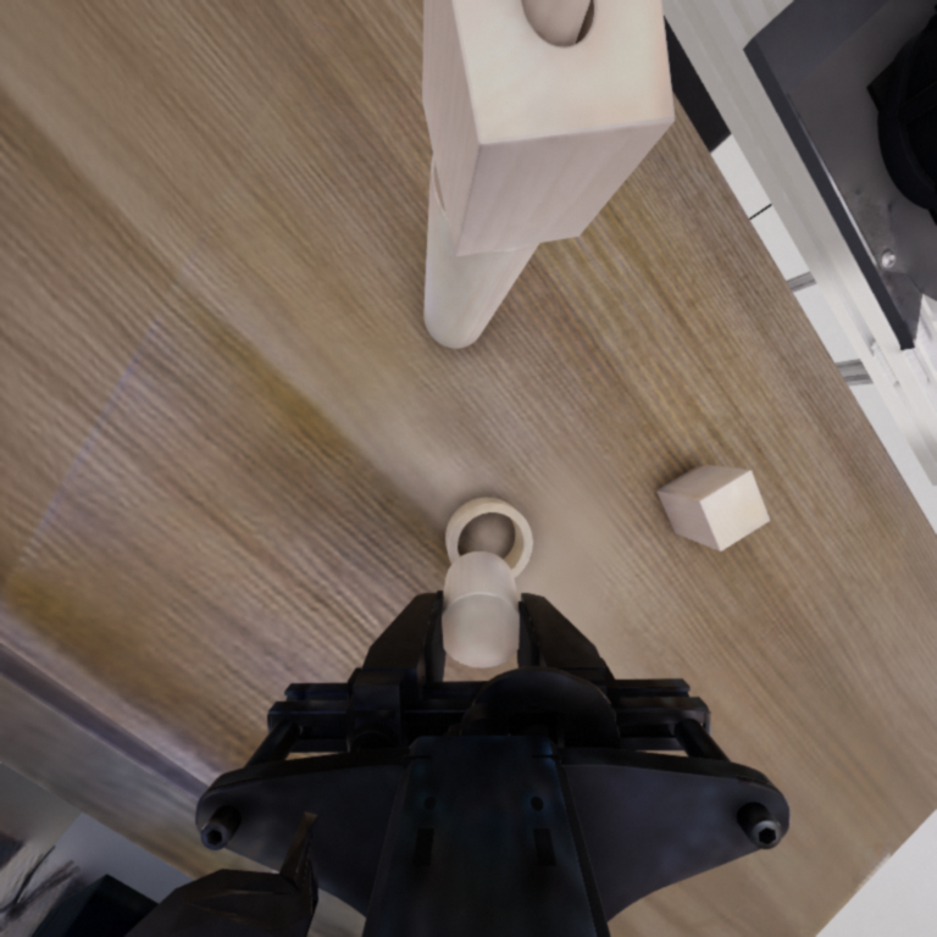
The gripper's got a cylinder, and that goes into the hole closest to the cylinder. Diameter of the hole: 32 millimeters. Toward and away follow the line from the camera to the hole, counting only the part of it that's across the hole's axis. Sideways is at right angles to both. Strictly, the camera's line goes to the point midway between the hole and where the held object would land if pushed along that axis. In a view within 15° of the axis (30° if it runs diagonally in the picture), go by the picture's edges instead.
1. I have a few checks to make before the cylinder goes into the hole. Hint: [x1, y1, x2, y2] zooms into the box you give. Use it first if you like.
[380, 460, 590, 670]
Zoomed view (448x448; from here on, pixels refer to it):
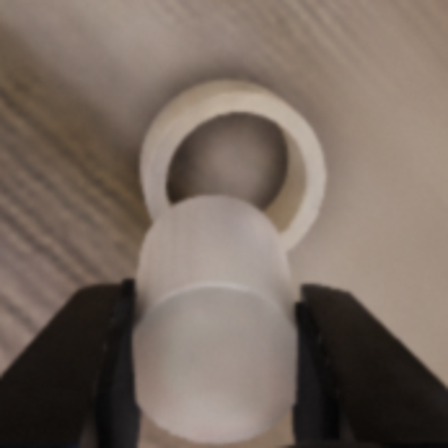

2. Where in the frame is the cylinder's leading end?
(213, 262)

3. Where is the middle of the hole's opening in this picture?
(237, 183)

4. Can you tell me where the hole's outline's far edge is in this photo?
(268, 244)

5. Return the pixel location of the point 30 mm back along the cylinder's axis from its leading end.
(215, 364)

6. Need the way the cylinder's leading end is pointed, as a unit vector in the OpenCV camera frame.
[0.02, -0.20, 0.98]

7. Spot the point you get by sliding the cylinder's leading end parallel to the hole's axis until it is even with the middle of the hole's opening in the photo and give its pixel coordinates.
(198, 227)

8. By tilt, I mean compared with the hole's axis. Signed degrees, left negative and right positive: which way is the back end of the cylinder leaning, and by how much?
-11°

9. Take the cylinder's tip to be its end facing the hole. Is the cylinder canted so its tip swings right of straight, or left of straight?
Right

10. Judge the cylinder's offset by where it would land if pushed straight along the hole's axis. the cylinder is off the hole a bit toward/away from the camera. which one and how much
away, 4.6 mm

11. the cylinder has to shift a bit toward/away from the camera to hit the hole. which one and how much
toward, 4.6 mm
